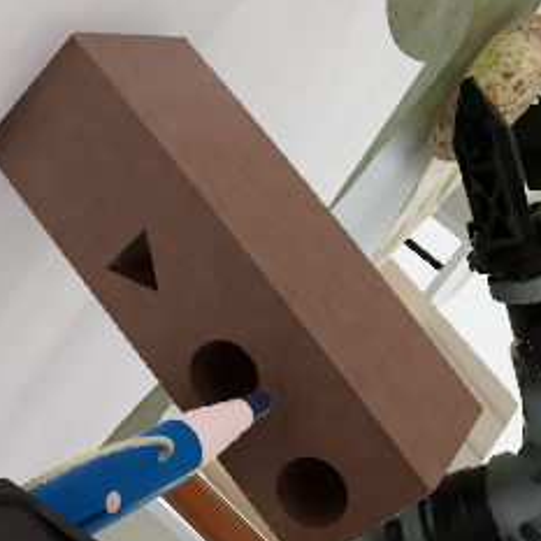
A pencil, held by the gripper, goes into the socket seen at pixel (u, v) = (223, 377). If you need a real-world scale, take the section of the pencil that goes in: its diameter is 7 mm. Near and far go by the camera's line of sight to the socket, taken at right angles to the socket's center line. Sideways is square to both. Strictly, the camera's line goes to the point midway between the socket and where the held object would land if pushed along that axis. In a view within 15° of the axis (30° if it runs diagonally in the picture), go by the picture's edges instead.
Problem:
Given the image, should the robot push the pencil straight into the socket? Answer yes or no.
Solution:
No. Tilt the pencil's back end 5 degrees down in the image and 4 degrees towards the camera, pivoting on its leading end. Shift the pencil 5.8 mm up in the image and 4.9 mm away from the camera. Then guide it straight in.
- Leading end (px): (269, 397)
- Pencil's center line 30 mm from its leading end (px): (133, 471)
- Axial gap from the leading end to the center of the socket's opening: 1.1 mm
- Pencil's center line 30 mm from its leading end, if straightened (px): (158, 480)
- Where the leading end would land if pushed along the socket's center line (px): (273, 394)
